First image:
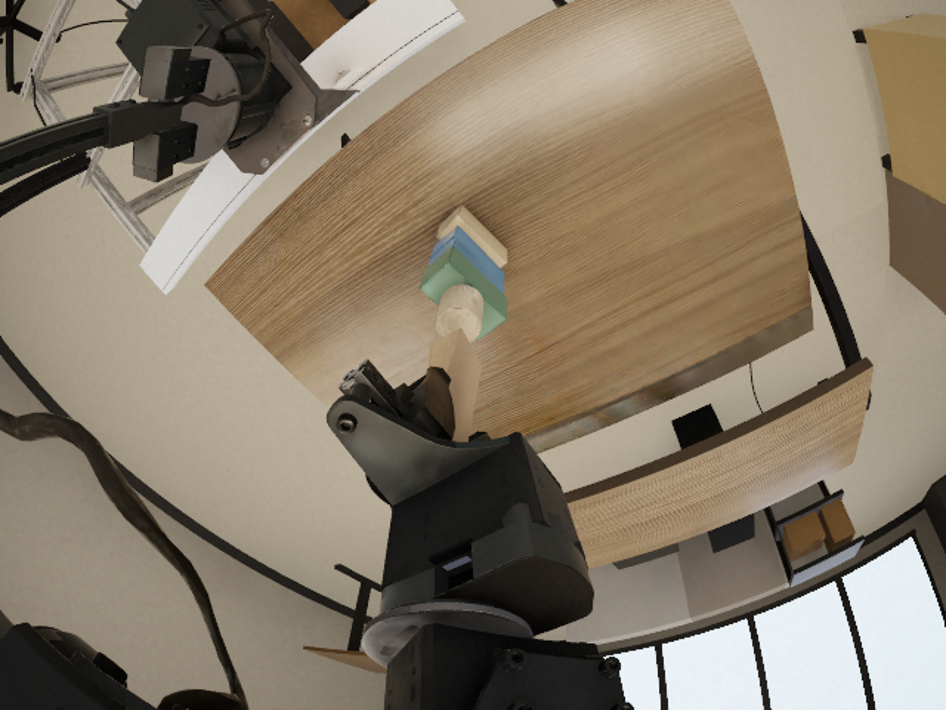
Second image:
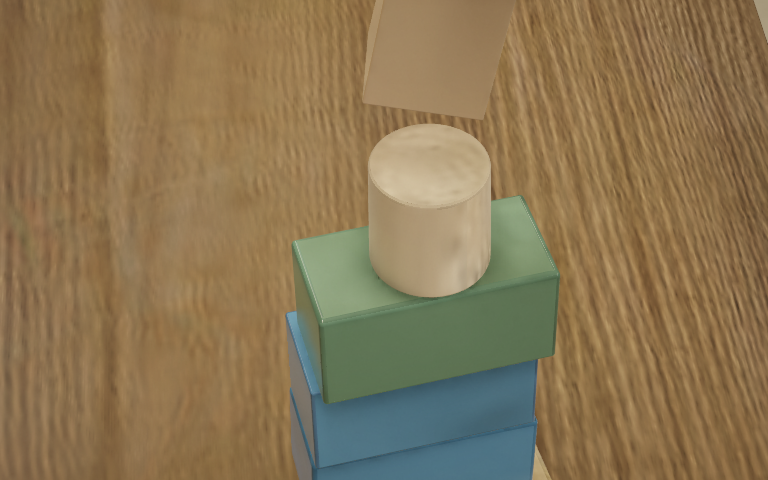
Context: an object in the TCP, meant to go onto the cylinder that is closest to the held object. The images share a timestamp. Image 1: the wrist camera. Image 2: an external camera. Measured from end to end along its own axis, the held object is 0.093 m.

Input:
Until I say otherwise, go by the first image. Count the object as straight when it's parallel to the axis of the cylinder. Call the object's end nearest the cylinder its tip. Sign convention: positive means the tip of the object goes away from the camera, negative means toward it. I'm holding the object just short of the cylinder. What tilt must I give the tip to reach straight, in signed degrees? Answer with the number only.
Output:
-13
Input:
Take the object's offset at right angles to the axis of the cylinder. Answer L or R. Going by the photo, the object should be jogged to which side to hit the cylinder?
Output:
L
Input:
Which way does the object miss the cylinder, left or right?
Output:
right
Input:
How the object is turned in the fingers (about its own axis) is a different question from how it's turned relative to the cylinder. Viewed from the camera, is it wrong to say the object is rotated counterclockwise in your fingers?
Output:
Yes
